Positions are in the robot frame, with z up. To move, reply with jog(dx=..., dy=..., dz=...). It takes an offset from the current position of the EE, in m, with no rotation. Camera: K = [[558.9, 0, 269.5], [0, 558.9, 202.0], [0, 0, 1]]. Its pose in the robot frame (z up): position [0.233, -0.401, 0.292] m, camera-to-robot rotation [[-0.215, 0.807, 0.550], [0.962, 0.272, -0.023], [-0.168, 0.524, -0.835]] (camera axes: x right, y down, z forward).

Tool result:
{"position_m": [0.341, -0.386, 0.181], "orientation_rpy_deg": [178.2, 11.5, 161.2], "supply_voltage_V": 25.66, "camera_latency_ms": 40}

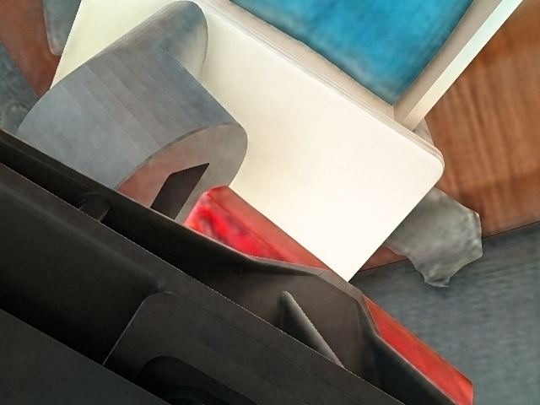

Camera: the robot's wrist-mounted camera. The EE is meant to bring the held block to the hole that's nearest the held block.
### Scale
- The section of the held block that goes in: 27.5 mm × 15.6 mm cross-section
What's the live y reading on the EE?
-0.386
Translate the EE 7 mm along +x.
jog(dx=0.007, dy=0.000, dz=0.000)
